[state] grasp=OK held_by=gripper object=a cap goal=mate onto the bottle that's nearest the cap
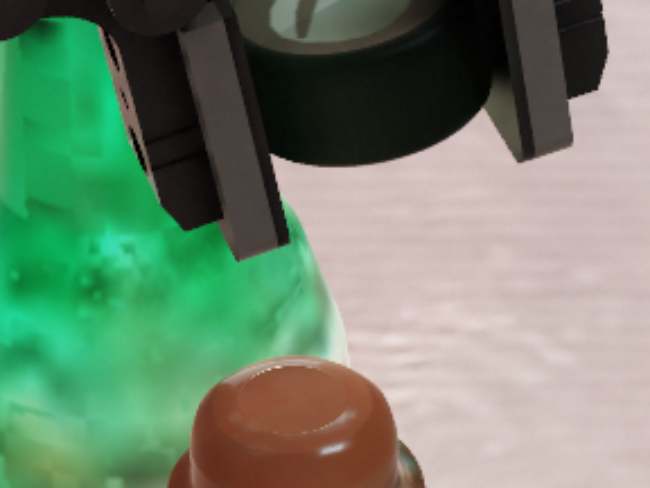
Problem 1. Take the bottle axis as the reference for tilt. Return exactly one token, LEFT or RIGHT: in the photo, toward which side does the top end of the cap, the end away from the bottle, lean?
LEFT
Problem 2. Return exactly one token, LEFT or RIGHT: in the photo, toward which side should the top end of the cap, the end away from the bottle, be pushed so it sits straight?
RIGHT
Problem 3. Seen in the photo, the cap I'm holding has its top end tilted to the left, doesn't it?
Yes
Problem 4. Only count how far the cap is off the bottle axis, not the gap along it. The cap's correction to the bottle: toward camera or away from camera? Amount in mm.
Toward camera, 10.3 mm.
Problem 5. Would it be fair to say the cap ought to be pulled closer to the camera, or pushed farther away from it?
pulled
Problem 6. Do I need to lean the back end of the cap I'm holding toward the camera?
Yes.
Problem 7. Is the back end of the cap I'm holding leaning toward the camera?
No.
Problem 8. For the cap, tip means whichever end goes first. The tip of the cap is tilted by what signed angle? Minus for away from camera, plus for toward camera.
+3°
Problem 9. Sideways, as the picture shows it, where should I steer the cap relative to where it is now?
Further left
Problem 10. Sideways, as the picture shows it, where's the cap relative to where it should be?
Too far right
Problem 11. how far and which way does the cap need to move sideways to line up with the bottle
10.7 mm left
